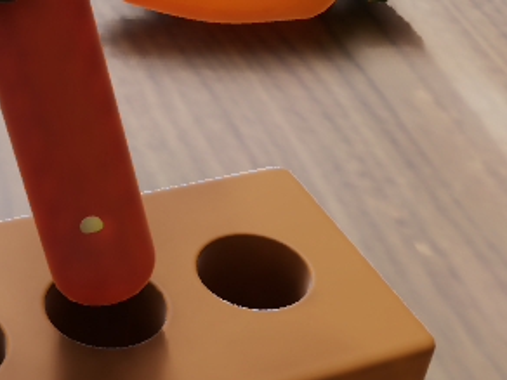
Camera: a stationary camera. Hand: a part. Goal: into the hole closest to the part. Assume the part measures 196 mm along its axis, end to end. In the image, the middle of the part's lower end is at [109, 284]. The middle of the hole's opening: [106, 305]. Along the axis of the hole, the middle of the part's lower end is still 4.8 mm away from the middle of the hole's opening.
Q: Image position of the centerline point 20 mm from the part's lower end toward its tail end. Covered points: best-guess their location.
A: [83, 191]

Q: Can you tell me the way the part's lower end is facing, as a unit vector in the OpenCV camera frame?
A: [0.13, 0.61, 0.78]

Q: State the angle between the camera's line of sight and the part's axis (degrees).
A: 45

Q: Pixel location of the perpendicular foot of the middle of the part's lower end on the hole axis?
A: [108, 283]

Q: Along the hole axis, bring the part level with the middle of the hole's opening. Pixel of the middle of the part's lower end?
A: [107, 307]

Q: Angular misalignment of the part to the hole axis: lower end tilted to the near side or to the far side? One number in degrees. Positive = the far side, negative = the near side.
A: 6

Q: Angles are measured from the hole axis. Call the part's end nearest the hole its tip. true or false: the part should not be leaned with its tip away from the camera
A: true

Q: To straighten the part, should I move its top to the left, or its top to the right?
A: Top to the right

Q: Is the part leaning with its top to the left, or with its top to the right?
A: Top to the left
